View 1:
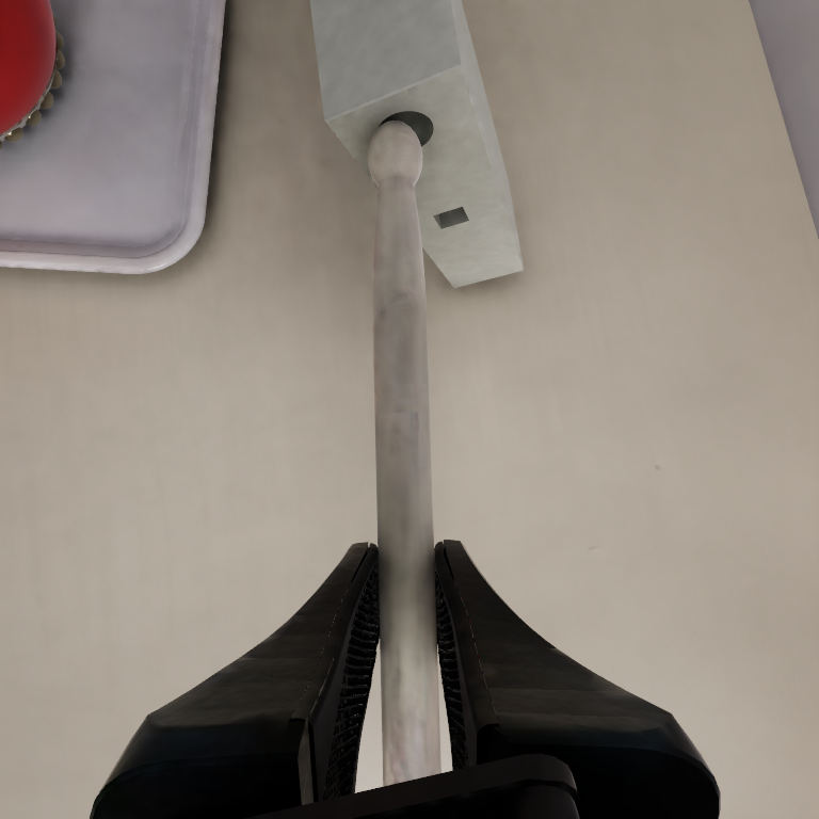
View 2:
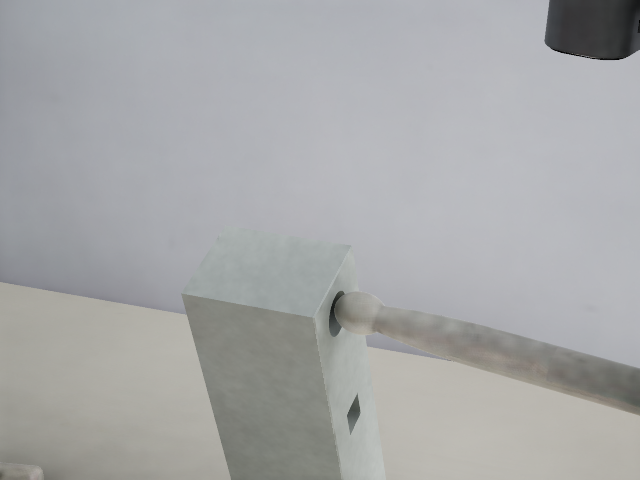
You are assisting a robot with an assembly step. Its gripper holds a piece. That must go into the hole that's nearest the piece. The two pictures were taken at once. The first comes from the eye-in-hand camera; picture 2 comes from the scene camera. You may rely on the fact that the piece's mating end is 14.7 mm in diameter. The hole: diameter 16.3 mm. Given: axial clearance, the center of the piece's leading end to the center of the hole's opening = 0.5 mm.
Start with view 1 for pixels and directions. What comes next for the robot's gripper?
Swing the piece's rear end 6.3° to the right and 2.3° nearer to the camera, pivoting on its leading end. Move the piece 2 mm to the right and 4 mm further from the camera. Then push it straight in.
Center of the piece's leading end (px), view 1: [394, 125]
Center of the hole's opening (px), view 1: [404, 133]
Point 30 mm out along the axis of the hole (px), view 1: [419, 233]
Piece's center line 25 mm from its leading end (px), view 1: [396, 214]
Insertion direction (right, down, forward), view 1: [-0.13, -0.98, 0.13]
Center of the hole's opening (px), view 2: [337, 313]
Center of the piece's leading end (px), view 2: [336, 306]
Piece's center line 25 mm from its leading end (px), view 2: [401, 324]
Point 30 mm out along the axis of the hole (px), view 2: [419, 328]
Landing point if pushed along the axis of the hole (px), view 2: [334, 305]
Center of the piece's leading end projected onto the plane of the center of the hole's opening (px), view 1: [394, 123]
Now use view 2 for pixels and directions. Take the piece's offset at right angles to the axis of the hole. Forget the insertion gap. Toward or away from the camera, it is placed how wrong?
Too much toward the camera
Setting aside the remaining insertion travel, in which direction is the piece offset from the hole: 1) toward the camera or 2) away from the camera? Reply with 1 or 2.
1
